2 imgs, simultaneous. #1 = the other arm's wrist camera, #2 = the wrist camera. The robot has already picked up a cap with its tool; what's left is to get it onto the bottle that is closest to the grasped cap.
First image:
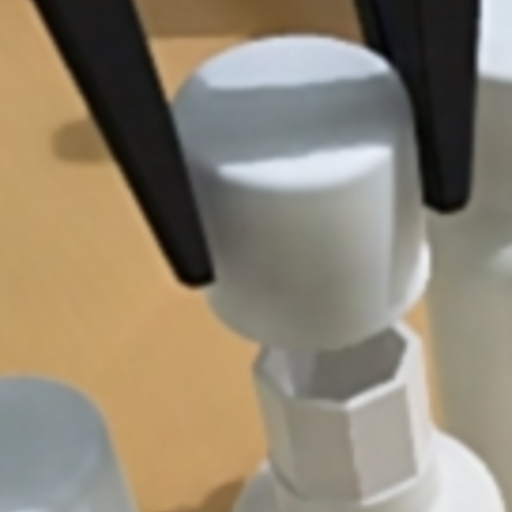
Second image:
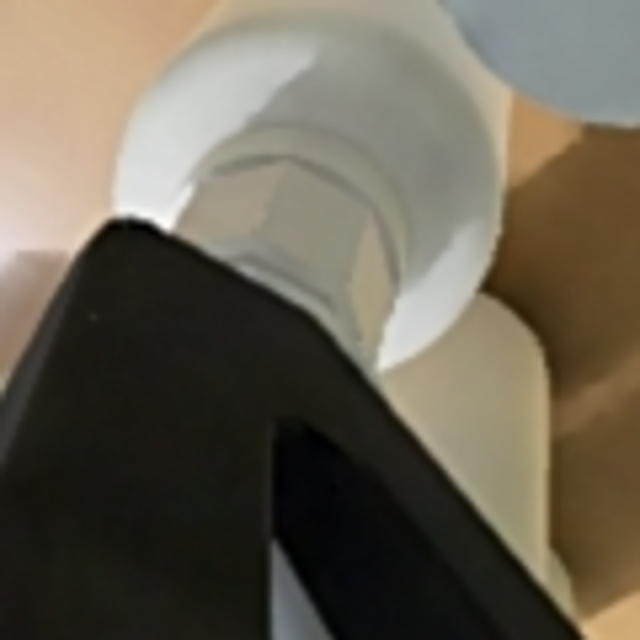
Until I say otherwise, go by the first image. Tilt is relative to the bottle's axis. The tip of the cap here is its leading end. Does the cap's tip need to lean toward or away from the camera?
It needs to lean toward the camera.
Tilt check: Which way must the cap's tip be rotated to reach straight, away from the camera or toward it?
The tip must be rotated 5° toward the camera.
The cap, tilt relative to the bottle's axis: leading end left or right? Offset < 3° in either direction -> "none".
none
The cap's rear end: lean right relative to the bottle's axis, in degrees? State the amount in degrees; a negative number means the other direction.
0
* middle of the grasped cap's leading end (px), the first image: (316, 272)
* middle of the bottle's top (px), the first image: (336, 354)
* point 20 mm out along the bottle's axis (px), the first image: (311, 214)
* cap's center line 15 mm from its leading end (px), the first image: (298, 166)
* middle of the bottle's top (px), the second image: (239, 355)
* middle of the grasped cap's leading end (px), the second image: (208, 435)
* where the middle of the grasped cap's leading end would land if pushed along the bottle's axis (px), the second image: (244, 349)
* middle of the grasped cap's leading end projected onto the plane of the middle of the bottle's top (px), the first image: (331, 356)
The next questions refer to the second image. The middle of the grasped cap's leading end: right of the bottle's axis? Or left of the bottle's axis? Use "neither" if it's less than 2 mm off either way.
neither
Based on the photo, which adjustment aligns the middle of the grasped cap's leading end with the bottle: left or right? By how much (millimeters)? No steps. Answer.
left, 0.1 mm
